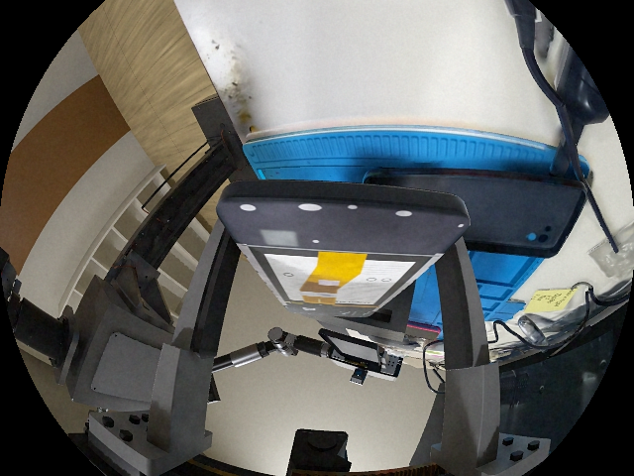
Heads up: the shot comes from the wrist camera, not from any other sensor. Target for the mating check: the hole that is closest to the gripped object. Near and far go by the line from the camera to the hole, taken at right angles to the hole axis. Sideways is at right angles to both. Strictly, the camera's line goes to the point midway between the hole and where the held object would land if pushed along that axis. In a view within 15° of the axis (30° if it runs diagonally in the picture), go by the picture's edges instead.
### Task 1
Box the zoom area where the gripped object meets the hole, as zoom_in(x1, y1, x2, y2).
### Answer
zoom_in(150, 130, 440, 420)
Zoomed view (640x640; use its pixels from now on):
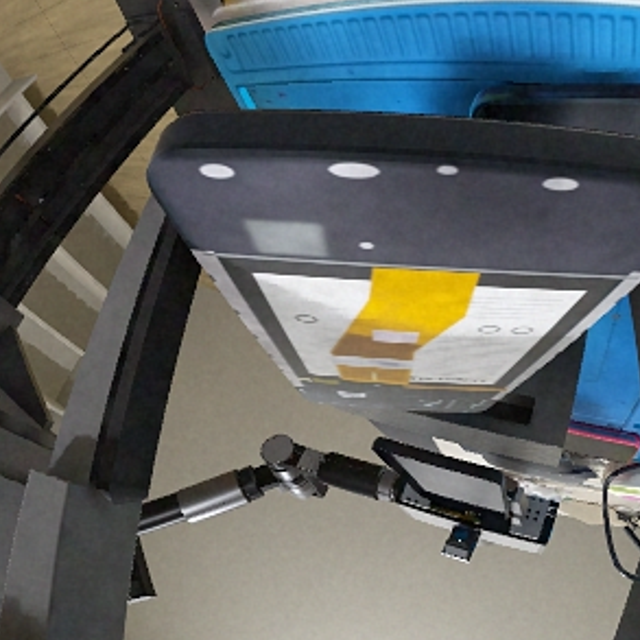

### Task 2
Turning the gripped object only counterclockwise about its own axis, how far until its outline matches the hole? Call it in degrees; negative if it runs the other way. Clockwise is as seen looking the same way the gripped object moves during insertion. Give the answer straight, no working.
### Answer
-17

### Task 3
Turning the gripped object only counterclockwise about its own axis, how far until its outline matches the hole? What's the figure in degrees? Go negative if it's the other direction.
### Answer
-17

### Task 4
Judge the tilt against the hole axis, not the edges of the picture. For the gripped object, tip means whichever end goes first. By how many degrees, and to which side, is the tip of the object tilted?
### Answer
9° to the left

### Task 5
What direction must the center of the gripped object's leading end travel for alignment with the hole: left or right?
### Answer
Right

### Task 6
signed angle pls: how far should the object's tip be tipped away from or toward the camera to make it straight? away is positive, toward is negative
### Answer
-17°

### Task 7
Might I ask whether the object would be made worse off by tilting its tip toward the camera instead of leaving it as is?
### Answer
No

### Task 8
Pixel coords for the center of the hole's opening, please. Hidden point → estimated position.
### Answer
(447,392)

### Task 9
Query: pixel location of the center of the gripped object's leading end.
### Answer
(395,401)

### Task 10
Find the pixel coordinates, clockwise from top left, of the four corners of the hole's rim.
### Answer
(374,361), (536,397), (529,425), (364,385)

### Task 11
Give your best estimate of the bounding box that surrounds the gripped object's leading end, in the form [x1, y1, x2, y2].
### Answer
[316, 387, 473, 412]

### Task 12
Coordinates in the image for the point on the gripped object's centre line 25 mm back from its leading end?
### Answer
(397,390)

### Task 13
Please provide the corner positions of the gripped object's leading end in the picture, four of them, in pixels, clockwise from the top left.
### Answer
(318,387), (473,395), (473,412), (316,403)

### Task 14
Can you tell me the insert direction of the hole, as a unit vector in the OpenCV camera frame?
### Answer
[0.29, 0.62, 0.73]

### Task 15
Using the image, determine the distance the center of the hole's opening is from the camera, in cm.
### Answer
22.4 cm

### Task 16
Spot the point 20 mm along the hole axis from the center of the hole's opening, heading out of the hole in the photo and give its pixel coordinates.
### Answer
(440,376)

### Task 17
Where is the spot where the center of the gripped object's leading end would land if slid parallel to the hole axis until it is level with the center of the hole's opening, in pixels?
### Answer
(406,416)

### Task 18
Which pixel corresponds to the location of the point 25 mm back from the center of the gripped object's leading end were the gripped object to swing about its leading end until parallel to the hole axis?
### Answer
(379,378)
